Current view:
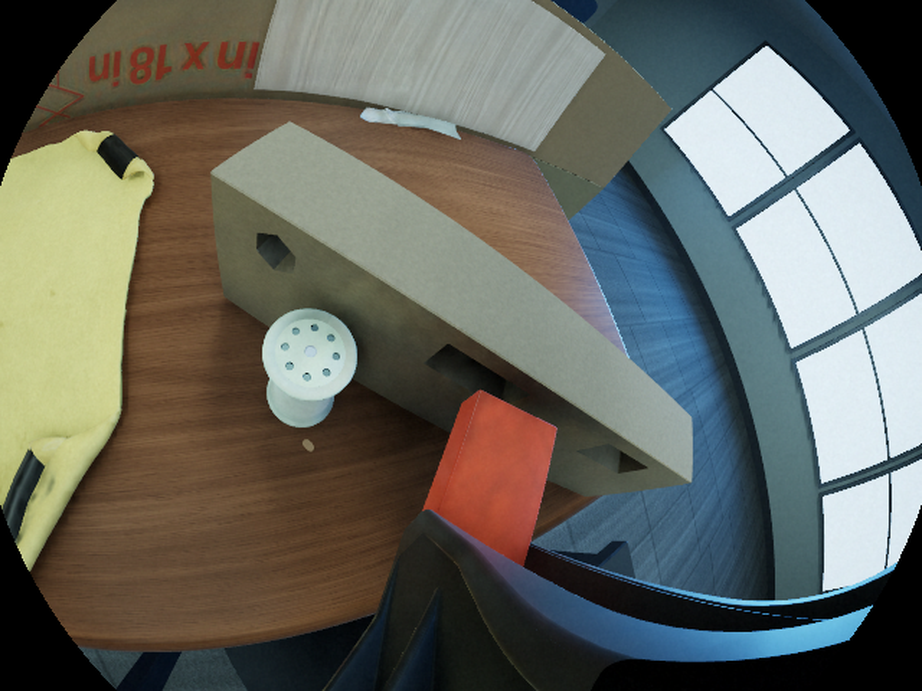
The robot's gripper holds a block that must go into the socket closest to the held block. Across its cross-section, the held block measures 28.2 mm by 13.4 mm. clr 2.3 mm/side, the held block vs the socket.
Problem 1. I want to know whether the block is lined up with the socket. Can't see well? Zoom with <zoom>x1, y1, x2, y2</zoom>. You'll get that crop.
<zoom>320, 260, 680, 620</zoom>
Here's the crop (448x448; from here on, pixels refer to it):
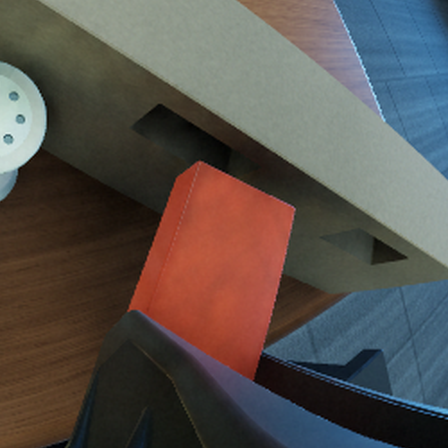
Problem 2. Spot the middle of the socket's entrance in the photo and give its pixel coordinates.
(194, 147)
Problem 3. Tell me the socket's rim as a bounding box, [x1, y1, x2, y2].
[128, 102, 262, 183]
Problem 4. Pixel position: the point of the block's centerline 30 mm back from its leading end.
(202, 307)
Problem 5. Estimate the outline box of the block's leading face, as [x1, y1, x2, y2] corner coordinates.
[176, 158, 296, 219]
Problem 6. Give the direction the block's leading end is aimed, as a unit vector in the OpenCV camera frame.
[0.31, -0.77, 0.56]
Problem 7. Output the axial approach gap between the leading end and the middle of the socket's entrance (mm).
9.7 mm
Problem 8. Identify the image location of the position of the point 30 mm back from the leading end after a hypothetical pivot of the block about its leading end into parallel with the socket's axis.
(202, 308)
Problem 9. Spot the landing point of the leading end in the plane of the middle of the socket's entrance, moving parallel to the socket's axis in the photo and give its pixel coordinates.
(244, 159)
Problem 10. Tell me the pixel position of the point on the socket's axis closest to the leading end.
(184, 179)
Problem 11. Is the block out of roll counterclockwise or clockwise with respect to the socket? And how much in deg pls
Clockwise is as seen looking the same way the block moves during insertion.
counterclockwise, 7.7°
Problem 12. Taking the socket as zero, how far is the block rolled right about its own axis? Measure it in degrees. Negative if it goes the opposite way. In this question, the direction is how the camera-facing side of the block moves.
-7.7
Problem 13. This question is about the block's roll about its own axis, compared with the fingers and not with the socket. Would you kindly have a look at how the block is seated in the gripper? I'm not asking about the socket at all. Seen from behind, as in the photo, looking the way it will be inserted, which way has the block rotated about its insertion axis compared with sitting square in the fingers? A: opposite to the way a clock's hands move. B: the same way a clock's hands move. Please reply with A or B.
A
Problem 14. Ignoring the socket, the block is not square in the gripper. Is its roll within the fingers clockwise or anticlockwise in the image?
Anticlockwise
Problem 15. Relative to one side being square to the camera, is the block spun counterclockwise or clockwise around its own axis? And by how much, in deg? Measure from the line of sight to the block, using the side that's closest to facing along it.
clockwise, 24.7°
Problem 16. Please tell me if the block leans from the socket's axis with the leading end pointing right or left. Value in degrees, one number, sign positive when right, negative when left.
0.2
